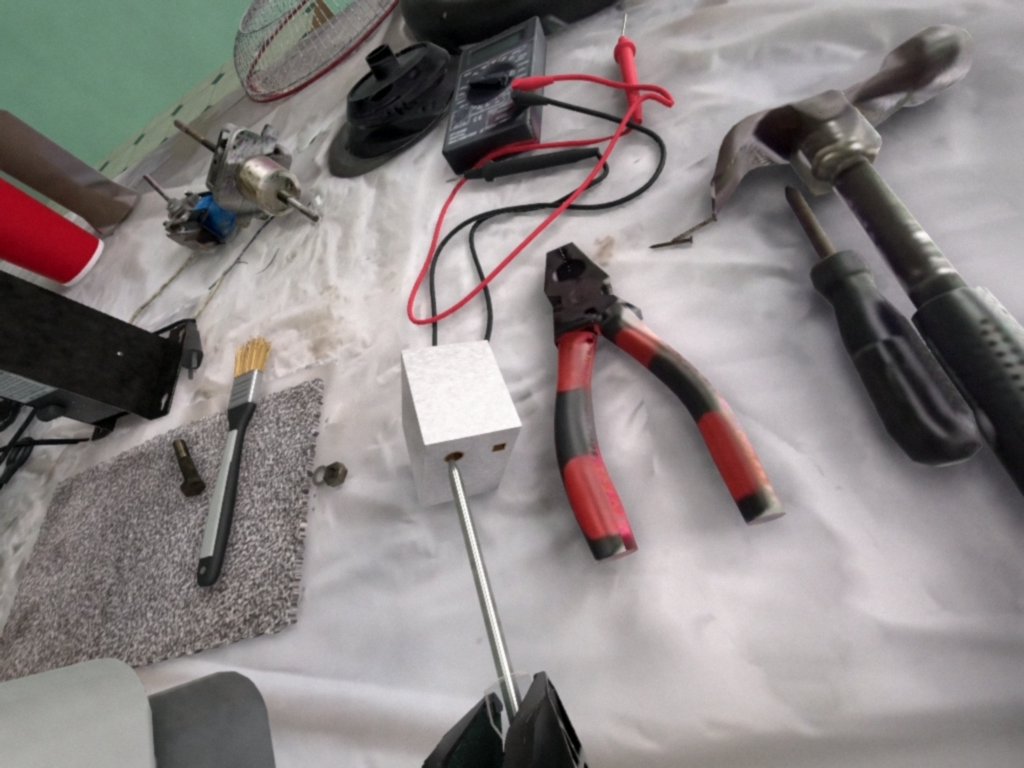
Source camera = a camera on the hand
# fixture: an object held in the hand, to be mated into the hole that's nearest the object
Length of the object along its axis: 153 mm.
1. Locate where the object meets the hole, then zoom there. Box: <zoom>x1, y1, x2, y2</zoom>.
<zoom>400, 430, 500, 530</zoom>
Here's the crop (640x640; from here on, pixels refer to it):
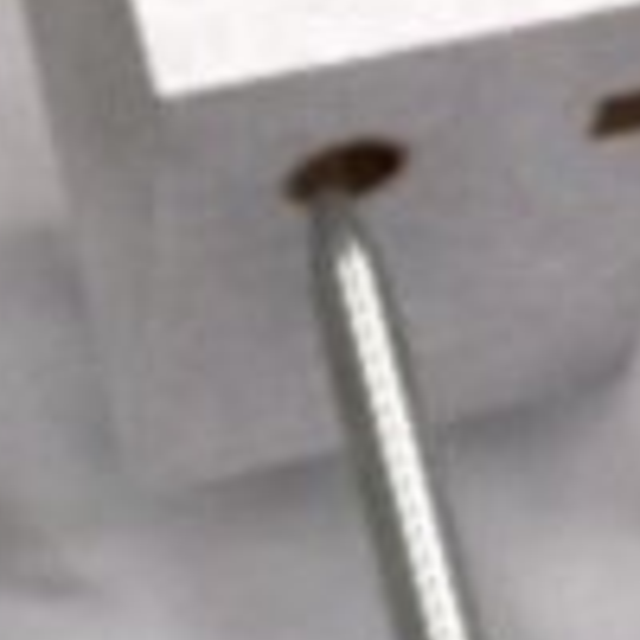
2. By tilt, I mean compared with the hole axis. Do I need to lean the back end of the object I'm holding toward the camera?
No.
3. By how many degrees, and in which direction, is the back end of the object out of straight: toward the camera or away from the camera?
5°, toward the camera
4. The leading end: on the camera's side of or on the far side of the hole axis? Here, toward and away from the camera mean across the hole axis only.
camera's side
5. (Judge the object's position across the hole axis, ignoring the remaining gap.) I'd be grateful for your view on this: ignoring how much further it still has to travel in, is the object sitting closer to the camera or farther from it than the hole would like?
closer
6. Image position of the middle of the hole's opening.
[346, 172]
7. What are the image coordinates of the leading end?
[327, 199]
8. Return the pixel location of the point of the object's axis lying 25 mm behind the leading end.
[422, 569]
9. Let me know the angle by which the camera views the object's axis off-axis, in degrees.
60°
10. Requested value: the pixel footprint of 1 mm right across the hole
15.9
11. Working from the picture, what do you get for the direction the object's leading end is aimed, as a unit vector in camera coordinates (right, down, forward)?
[-0.30, -0.73, 0.61]
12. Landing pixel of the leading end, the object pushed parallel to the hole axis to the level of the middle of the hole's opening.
[317, 162]
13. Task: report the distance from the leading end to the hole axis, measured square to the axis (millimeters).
3 mm
